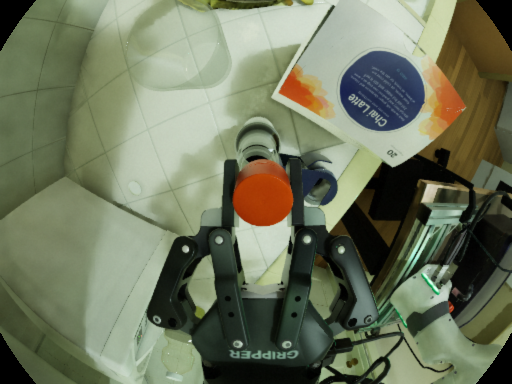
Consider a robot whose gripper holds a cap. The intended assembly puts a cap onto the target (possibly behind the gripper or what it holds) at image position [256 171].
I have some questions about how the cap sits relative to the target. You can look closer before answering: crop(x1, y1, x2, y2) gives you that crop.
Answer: crop(210, 130, 310, 230)
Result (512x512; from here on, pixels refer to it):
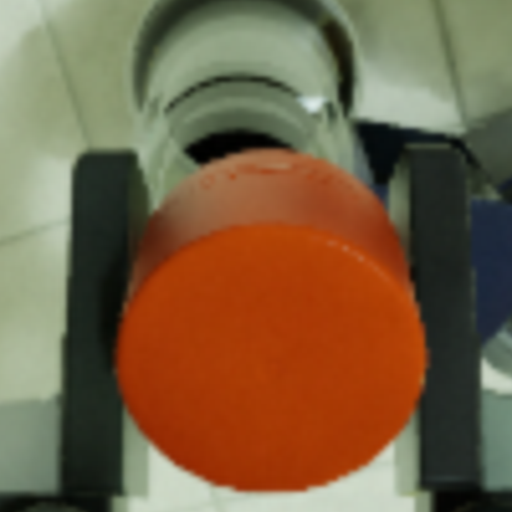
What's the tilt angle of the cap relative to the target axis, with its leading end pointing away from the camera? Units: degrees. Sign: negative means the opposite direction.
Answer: -2
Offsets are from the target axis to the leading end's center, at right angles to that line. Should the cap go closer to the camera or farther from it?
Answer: Closer
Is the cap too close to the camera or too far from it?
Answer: Too far
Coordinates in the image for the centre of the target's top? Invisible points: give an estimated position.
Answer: [239, 212]
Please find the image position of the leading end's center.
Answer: [270, 276]
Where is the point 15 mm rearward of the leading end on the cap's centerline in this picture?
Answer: [270, 336]
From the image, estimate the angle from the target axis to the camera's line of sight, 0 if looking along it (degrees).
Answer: 20°
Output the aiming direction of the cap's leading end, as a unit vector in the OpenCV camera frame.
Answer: [0.03, -0.46, 0.89]
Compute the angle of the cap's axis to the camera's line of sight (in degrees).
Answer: 25°
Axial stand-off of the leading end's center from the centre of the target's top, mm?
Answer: 7.5 mm
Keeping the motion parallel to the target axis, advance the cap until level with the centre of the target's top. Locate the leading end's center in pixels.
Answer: [269, 252]
